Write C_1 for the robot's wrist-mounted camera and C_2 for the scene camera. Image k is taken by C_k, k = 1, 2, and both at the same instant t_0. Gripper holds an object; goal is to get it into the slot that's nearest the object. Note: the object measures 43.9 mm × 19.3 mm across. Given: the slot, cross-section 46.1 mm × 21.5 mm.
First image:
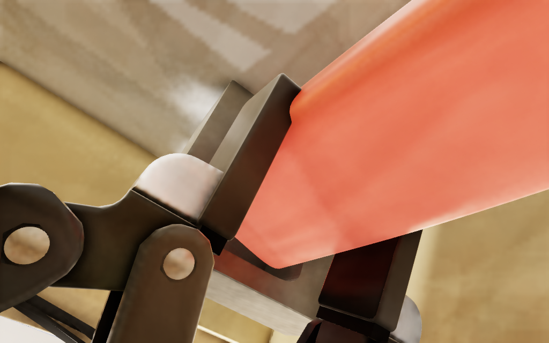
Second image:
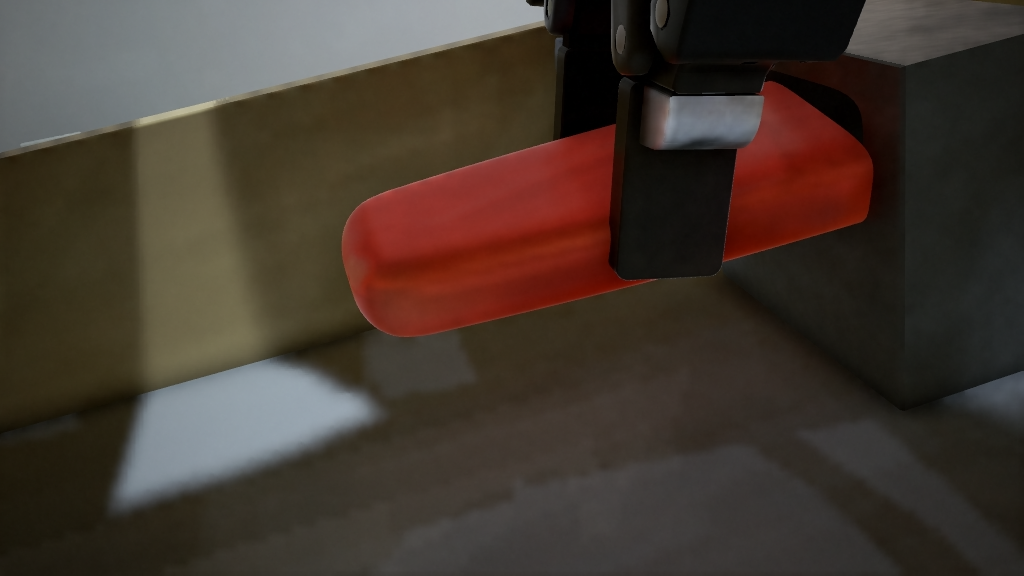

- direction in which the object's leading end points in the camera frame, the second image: [0.95, -0.28, 0.14]
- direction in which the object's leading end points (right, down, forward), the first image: [-0.54, 0.37, 0.76]
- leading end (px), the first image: (247, 216)
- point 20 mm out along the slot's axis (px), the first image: (286, 219)
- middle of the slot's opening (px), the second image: (801, 124)
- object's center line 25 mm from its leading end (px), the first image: (286, 195)
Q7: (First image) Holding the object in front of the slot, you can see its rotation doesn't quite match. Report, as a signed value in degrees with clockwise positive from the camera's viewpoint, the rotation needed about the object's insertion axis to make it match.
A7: -12 degrees
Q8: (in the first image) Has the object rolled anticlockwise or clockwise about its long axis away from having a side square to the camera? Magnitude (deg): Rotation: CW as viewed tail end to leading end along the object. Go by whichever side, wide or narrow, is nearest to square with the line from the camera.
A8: anticlockwise, 23°
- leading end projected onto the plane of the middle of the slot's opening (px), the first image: (247, 216)
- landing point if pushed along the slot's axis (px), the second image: (815, 146)
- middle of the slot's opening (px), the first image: (255, 233)
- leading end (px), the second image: (814, 147)
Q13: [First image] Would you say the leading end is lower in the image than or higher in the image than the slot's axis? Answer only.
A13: higher
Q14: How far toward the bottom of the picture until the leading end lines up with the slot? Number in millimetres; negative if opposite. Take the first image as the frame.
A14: 7
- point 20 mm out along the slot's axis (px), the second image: (720, 147)
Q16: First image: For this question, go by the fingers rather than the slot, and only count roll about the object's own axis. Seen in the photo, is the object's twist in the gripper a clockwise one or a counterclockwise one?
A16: It's a clockwise twist.
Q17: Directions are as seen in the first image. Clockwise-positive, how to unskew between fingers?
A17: -12°
